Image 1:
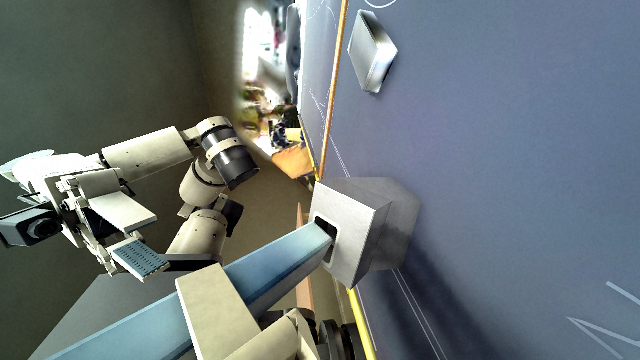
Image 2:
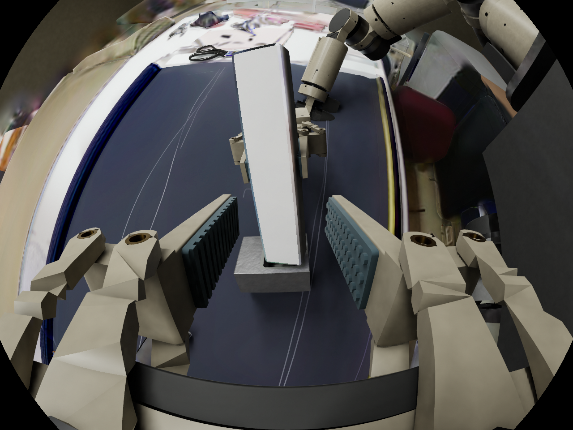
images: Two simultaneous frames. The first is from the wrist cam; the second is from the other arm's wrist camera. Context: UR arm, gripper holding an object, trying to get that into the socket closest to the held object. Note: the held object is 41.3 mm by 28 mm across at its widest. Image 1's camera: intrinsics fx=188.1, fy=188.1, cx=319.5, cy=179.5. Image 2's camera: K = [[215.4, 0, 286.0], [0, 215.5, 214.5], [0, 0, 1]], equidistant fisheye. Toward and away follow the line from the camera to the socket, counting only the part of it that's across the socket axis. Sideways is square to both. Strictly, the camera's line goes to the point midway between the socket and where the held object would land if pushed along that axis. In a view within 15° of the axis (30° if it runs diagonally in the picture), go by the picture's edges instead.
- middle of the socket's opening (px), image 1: (322, 239)
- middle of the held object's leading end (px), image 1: (316, 243)
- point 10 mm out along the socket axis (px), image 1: (315, 243)
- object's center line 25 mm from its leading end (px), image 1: (299, 255)
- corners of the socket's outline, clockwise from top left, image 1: (315, 214), (338, 228), (329, 265), (308, 248)
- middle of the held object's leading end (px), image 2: (286, 256)
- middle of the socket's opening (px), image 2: (282, 257)
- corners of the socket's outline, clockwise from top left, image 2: (265, 249), (300, 247), (301, 265), (262, 267)
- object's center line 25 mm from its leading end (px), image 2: (284, 238)
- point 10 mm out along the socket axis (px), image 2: (281, 251)
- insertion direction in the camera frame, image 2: [0.09, 0.83, 0.55]
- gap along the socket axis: 4.2 mm
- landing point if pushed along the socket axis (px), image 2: (286, 259)
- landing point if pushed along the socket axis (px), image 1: (318, 241)
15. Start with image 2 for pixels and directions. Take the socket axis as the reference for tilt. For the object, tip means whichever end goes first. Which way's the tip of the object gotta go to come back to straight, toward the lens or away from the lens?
Away
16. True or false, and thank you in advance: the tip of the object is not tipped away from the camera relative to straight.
True
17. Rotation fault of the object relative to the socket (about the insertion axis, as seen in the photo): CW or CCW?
CW
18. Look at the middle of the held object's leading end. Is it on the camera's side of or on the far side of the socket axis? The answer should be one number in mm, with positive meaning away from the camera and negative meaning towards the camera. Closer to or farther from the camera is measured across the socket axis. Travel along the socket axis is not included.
-4.0
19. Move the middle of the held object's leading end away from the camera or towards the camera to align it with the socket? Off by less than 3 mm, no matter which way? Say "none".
away
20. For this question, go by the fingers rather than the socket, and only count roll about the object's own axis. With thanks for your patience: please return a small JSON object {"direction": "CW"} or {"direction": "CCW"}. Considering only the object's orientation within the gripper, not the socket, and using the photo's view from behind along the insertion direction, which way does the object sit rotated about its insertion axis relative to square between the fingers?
{"direction": "CW"}
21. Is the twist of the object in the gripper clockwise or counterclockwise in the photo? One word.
clockwise
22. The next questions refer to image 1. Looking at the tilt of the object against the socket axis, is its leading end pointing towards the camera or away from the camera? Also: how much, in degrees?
4° away
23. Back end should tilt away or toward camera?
away
